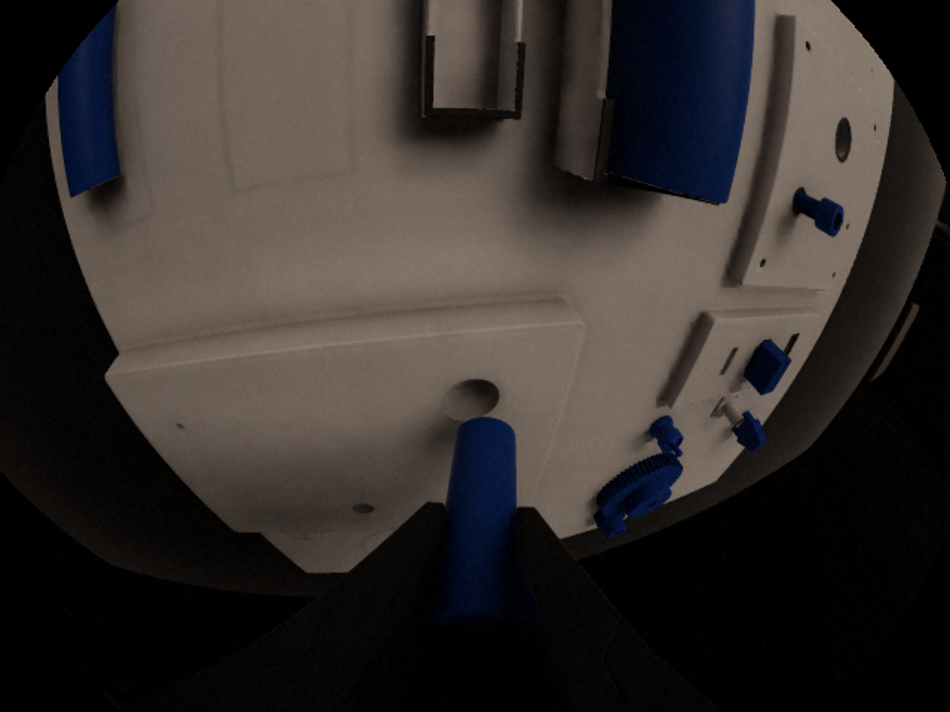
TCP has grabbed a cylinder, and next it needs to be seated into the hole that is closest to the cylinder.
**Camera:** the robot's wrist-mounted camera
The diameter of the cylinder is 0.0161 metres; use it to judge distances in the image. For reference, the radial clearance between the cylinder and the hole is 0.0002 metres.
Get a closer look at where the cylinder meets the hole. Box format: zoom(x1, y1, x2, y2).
zoom(330, 310, 720, 700)
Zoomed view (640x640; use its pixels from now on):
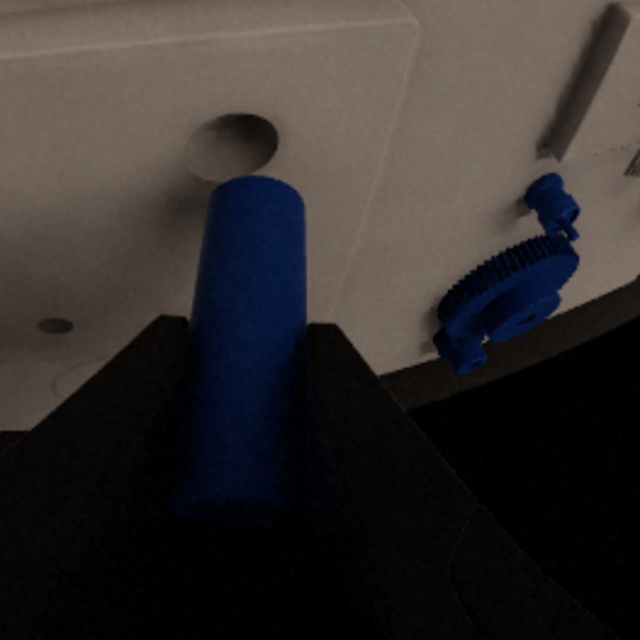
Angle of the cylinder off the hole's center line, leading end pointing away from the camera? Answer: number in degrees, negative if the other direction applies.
8
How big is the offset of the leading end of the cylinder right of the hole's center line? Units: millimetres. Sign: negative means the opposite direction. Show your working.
Leading end at (256, 208), hole at (231, 149)
Gap along the axis ≈ 12.1 mm
Pushed straight in, it lands at (240, 155)
Its miss has a component of 7.1 px right
Scale that way ≈ 5.64 px/mm
Offset = 7.1 / 5.64 = 1.3 mm
So: 1.3
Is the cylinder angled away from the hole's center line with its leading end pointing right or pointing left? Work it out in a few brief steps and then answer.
Leading end at (256, 208)
30 mm back along its center line: (244, 372)
If it were straight, that would be at (306, 375)
The difference has a component of 57.2 px left
At about 7.54 px/mm, that's 57.2 / 7.54 = 7.6 mm
Its back end leans asin(7.6 / 30) = 15° that way, so its leading end points right
So: Right
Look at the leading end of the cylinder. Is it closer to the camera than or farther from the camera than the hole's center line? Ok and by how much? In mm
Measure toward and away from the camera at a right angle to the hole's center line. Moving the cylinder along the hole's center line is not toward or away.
2.2 mm farther
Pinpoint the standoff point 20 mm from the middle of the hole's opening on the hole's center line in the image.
(257, 242)
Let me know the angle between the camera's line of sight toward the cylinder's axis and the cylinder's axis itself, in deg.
48
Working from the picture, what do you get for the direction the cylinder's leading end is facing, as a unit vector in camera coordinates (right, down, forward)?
[0.07, -0.56, 0.82]
